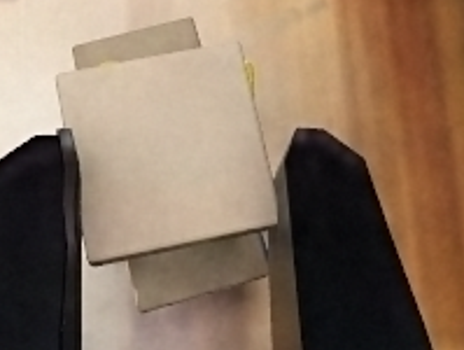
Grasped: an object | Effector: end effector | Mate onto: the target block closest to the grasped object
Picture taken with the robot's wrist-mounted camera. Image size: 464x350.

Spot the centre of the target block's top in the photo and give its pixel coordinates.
[178, 131]

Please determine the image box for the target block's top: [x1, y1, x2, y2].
[97, 59, 261, 209]

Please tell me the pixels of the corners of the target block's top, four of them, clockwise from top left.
[98, 60], [254, 59], [261, 206], [97, 209]

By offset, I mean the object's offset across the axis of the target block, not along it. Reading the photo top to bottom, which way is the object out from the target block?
Toward the bottom

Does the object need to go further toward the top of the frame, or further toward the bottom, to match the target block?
Further toward the top

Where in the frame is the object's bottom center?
[162, 161]

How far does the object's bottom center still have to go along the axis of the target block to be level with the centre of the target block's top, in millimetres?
Hard to tell when looking along the axis: probably 0 to 17 mm. A look from the side would help.

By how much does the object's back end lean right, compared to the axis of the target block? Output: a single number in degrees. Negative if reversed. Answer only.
0

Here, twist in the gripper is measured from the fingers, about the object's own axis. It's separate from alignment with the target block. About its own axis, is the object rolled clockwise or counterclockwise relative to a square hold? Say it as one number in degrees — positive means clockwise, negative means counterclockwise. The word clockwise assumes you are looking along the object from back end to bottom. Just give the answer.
-11

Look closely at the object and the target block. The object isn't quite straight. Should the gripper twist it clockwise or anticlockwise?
clockwise

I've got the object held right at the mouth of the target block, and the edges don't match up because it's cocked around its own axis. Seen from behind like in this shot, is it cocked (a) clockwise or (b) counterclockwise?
b

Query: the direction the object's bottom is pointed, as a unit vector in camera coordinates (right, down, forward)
[-0.07, 0.28, 0.96]

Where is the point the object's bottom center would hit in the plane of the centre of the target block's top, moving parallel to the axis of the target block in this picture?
[158, 175]

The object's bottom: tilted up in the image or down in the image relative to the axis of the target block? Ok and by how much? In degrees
up, 2 degrees
